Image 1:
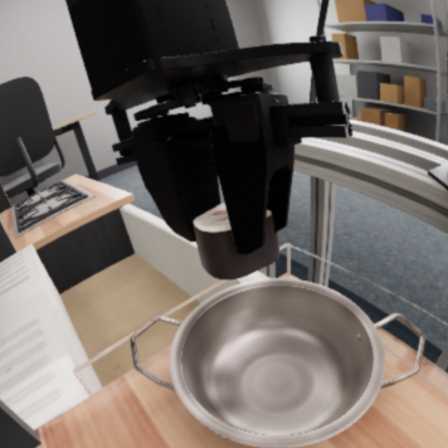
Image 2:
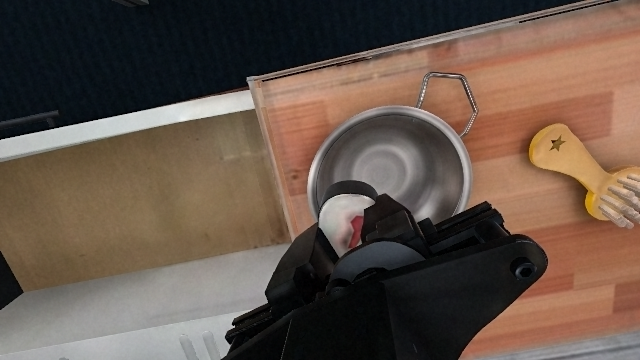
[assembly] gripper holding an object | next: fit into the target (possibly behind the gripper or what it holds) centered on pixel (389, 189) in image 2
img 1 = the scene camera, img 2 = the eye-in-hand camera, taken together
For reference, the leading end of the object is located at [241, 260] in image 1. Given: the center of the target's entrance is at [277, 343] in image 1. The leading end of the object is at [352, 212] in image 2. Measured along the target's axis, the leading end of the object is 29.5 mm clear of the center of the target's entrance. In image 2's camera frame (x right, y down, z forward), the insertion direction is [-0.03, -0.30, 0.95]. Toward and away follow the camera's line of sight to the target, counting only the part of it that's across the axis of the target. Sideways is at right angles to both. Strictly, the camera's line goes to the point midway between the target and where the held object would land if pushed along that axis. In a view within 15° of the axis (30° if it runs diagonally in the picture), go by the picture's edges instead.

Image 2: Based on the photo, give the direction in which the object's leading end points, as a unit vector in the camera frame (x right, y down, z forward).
[0.09, -0.28, 0.95]
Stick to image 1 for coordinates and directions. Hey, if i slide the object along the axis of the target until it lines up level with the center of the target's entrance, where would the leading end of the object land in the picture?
[247, 312]
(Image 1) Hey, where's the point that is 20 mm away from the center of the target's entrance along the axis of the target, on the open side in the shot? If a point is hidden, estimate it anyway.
[277, 308]
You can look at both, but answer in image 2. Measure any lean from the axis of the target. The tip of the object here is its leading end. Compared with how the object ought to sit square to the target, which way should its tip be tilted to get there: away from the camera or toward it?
Toward it
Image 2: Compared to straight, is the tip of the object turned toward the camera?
No
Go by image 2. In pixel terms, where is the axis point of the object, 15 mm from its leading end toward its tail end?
[352, 225]
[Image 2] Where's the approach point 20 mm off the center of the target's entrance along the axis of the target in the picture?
[398, 202]
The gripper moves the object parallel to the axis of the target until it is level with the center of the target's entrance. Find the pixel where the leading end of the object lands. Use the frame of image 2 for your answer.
[346, 192]
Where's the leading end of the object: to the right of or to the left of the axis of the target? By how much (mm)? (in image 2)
22.7 mm left
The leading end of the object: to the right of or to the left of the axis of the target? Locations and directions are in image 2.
left
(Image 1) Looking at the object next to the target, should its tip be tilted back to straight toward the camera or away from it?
Its tip should be tilted back away from the camera.
